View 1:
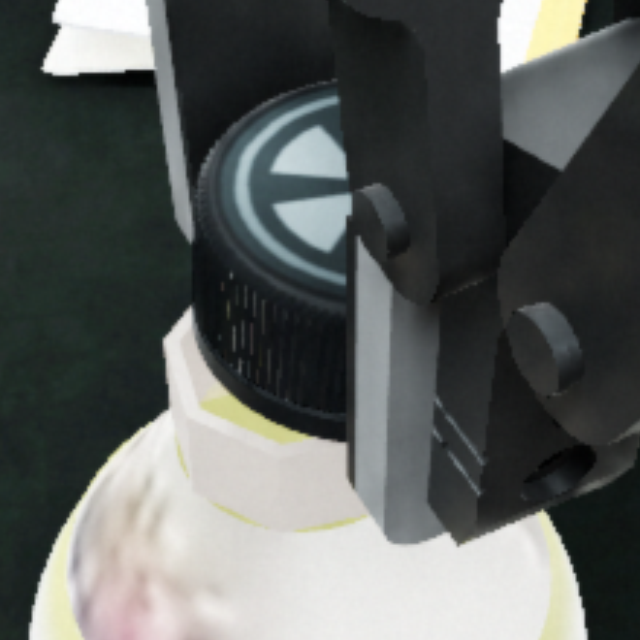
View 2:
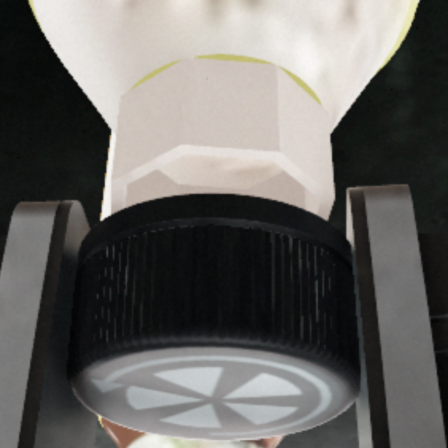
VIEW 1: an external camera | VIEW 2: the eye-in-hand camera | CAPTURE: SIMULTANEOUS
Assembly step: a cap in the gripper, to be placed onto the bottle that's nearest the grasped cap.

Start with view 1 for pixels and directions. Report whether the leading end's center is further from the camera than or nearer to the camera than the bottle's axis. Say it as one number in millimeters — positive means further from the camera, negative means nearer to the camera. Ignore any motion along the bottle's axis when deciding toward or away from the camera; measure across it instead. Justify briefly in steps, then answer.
View 1: leading end at (360, 314), bottle at (297, 348)
View 2: leading end at (216, 267), bottle at (219, 218)
Let g be the gap along the axis, d the offset away from view 1's camera, and s the offset to the right in view 1
s ≈ 5.7 mm
In view 1 it looks 3.1 mm out along the axis: 0.64 g + 0.76 d - 0.02 s = 3.1
In view 2 it looks -0.2 mm across the axis (right is positive): 0.93 d - 0.37 s = -0.2
Solving: g = 2.6 mm, d = 2.1 mm
So: 2.1
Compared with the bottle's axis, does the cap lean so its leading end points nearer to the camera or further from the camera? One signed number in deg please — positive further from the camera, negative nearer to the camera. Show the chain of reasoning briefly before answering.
If it were straight, the cap would be seen about 41° from end-on
It's seen about 44° from end-on
Its rear end leans 44 - 41 = 3° further from the camera, so its leading end points nearer to the camera
So: -3
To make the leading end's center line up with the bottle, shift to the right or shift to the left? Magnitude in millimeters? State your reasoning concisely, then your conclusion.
Leading end at (360, 314), bottle at (297, 348)
Gap along the axis ≈ 2.6 mm
Pushed straight on, it lands at (359, 332)
Its miss has a component of 61.5 px to the right
Scale that way ≈ 10.74 px/mm
Offset = 61.5 / 10.74 = 5.7 mm
So: 5.7 mm left
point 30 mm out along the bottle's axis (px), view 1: (298, 107)
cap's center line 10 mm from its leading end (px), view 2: (215, 347)
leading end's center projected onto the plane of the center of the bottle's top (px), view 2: (217, 248)
